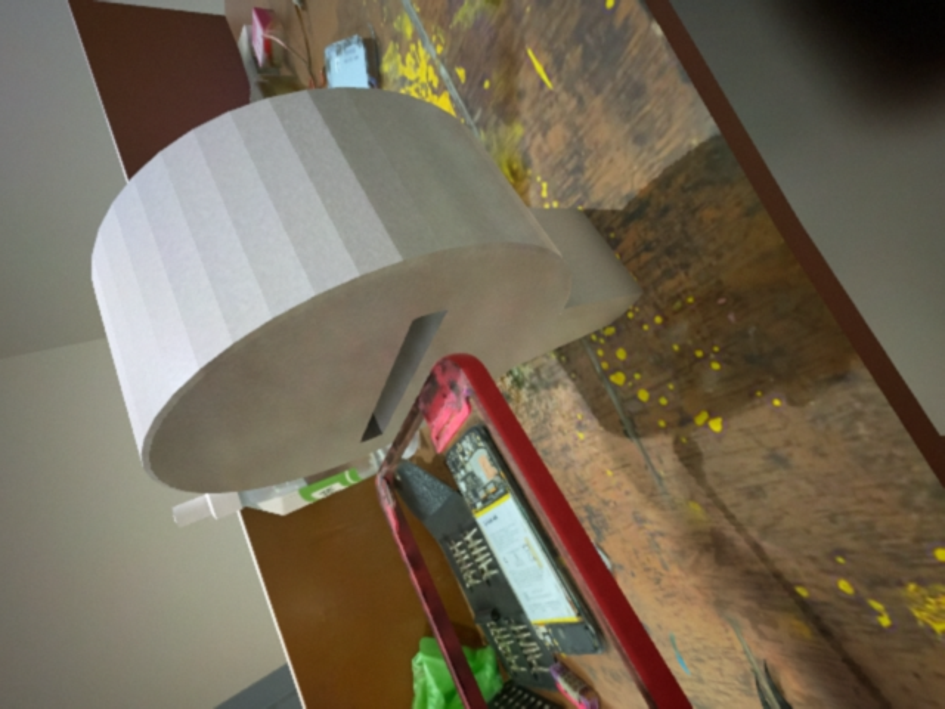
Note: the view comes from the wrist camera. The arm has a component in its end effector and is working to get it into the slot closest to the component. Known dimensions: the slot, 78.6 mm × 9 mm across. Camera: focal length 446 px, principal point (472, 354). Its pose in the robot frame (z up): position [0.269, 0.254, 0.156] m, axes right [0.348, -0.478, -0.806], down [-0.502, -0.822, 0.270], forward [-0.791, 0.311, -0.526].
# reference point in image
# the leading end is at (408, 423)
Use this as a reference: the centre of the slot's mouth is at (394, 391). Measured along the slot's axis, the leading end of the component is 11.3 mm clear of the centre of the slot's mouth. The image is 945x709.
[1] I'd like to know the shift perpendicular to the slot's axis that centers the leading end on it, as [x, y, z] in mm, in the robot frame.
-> [-2.9, 0.0, -1.5]
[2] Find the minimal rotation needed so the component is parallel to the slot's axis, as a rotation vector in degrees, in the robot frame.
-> [3, 0, -6]
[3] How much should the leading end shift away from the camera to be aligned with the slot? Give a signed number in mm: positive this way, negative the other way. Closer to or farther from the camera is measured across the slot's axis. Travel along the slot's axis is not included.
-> 3.2
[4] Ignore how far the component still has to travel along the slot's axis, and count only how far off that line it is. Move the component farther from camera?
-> Yes
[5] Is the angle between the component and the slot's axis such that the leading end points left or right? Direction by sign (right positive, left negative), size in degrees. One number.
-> 1
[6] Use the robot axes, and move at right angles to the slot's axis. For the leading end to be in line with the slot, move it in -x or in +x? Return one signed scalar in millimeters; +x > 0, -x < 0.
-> -2.9
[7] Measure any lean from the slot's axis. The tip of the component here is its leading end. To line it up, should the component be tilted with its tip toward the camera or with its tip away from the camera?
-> Tilt it 7° with its tip toward the camera.
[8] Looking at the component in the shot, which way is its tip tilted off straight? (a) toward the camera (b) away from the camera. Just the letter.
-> b
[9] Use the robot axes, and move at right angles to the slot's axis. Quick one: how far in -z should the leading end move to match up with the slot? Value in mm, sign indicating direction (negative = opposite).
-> 1.5
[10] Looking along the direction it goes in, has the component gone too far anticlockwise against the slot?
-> No
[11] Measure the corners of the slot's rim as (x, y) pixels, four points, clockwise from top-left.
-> (413, 318), (448, 309), (382, 434), (359, 443)
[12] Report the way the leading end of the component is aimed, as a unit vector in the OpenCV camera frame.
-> [-0.47, -0.77, 0.43]
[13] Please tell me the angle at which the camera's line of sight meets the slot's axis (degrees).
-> 71
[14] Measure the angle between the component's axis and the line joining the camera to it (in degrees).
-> 69
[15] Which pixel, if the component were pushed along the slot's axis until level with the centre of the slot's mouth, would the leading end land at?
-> (391, 388)
